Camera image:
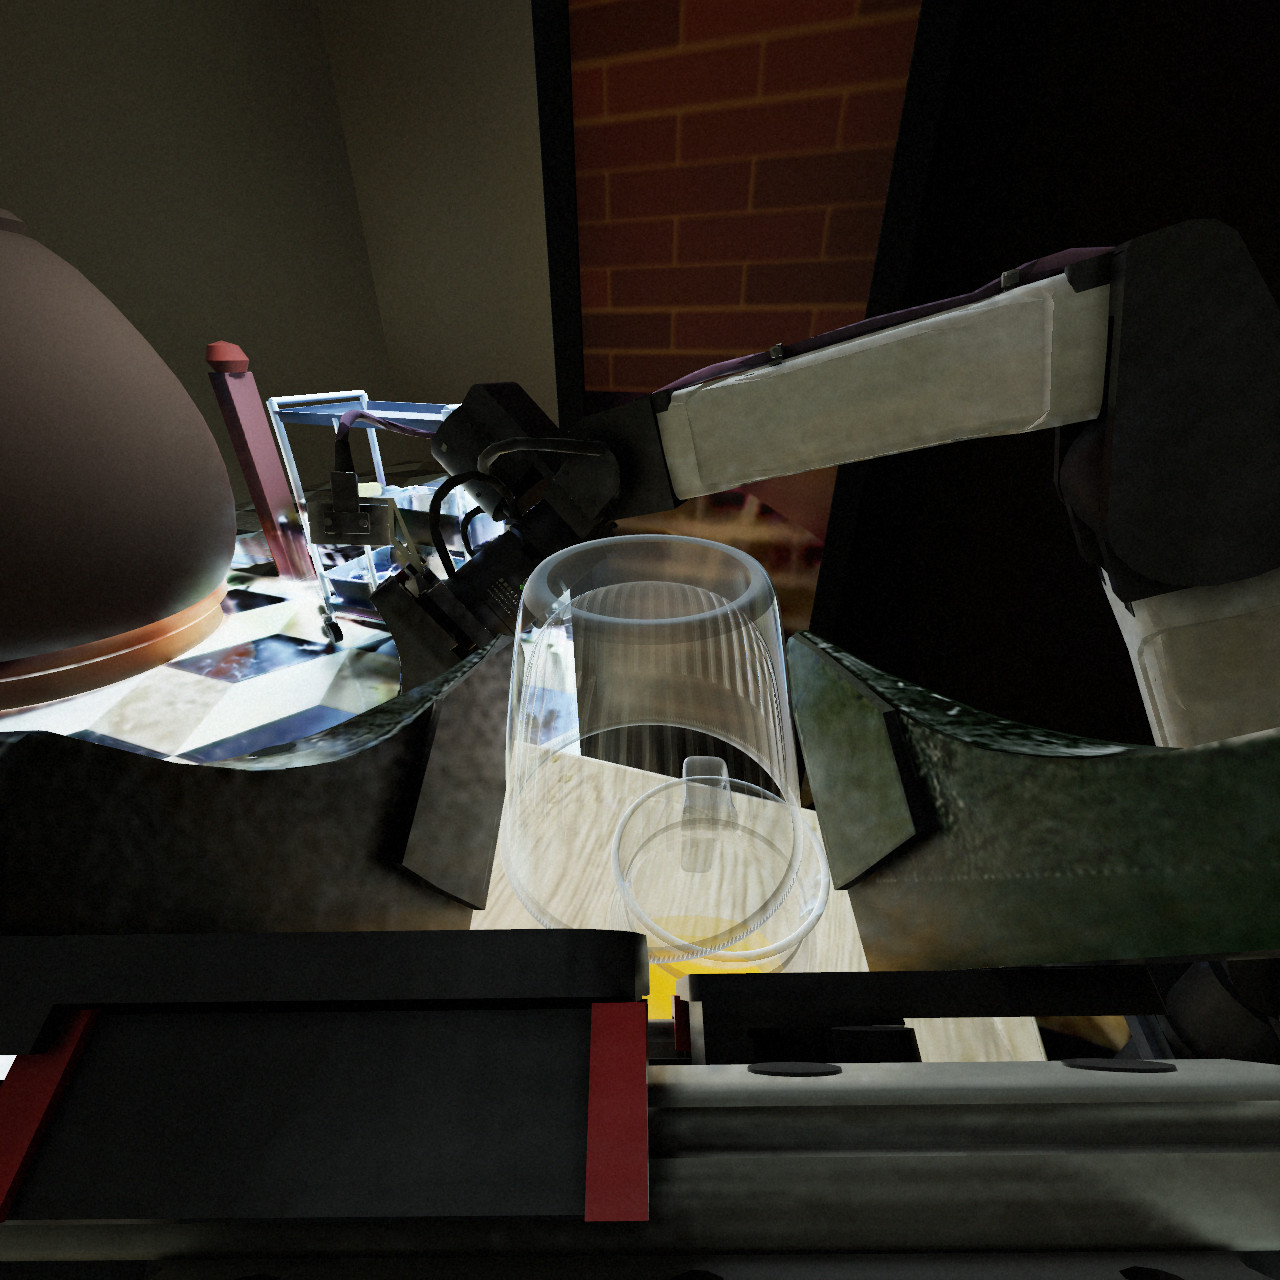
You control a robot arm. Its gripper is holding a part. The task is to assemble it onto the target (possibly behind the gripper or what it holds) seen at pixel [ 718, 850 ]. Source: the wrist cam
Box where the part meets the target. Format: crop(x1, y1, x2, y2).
crop(310, 460, 1020, 1170)
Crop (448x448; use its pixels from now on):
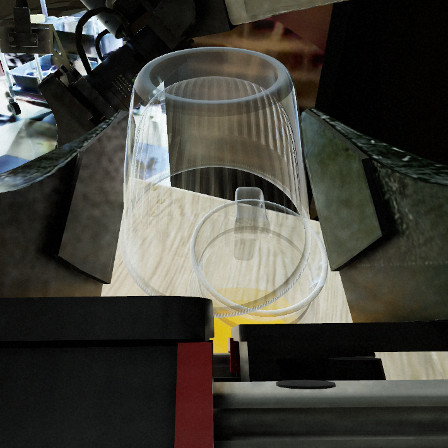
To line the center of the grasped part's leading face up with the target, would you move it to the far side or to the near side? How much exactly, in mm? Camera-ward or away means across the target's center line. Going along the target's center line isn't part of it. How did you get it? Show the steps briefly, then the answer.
Bottom at [214, 223], target at [257, 246]
Gap along the axis ≈ 32.4 mm
Pushed straight on, it lands at [214, 267]
Its miss has a component of 26.0 px to the near side
Scale that way ≈ 1.58 px/mm
Offset = 26.0 / 1.58 = 16.5 mm
=> 16.5 mm to the far side
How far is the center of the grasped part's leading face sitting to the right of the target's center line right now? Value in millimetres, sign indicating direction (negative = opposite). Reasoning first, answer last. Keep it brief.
Bottom at [214, 223], target at [257, 246]
Gap along the axis ≈ 32.4 mm
Pushed straight on, it lands at [214, 267]
Its miss has a component of 42.0 px left
Scale that way ≈ 1.86 px/mm
Offset = 42.0 / 1.86 = 22.6 mm
=> -22.6
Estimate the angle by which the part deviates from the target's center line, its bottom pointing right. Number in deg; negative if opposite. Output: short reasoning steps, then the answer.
Bottom at [214, 223]
50 mm back along its center line: [214, 136]
If it were straight, that would be at [216, 135]
The difference has a component of 2.2 px left
At about 2.47 px/mm, that's 2.2 / 2.47 = 0.9 mm
Its top leans asin(0.9 / 50) = 1° that way, so its bottom points right
=> +1
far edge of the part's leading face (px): [223, 165]
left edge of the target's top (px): [190, 238]
